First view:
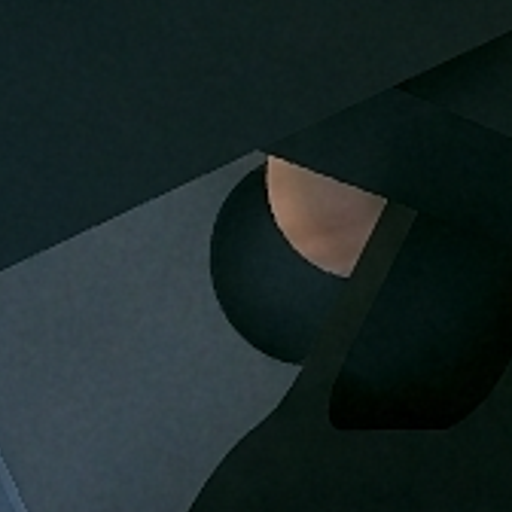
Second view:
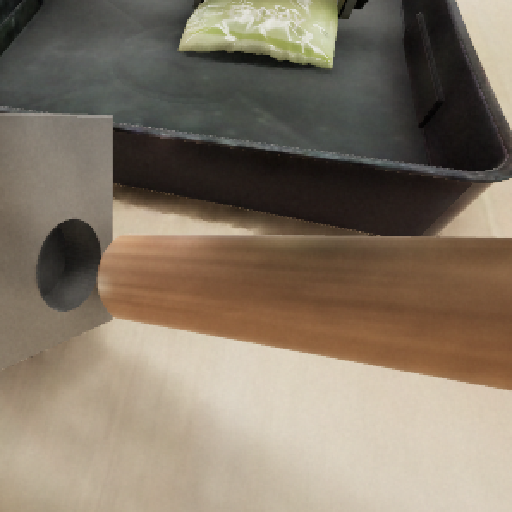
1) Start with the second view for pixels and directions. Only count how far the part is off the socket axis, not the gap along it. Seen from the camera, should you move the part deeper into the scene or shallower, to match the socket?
Shallower
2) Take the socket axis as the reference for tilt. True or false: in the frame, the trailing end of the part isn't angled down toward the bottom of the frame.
True
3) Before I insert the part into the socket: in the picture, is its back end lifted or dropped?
Lifted
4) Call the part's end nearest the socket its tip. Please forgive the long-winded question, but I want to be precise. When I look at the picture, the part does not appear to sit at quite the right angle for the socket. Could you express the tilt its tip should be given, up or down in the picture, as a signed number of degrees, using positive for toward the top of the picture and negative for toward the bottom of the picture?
+5°
